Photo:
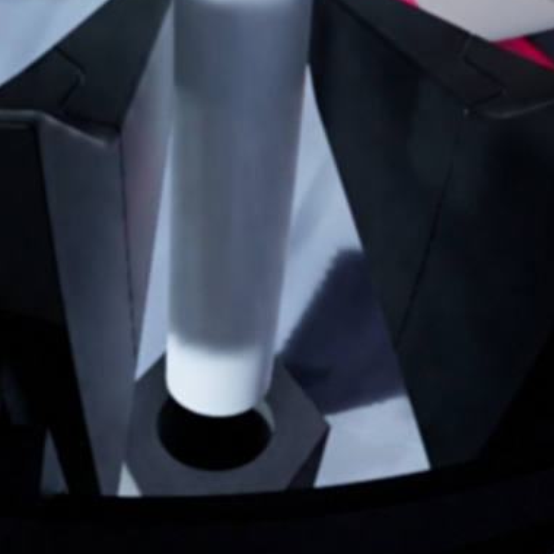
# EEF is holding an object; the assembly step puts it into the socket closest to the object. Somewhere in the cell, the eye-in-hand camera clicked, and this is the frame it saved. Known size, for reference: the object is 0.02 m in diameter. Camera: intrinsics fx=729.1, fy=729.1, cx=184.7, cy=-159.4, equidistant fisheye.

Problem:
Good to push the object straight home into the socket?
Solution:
No. Tilt the object's back end 5.7° nearer to the camera, pivoting on its leading end. Shift the object 6.0 mm nearer to the camera. Then slide it straight in.
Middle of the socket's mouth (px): (215, 423)
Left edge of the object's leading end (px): (167, 376)
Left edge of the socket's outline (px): (156, 421)
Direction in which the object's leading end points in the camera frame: [-0.02, 0.99, 0.15]

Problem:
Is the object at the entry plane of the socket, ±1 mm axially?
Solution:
No
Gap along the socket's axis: 8.8 mm
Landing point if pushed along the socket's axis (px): (217, 400)
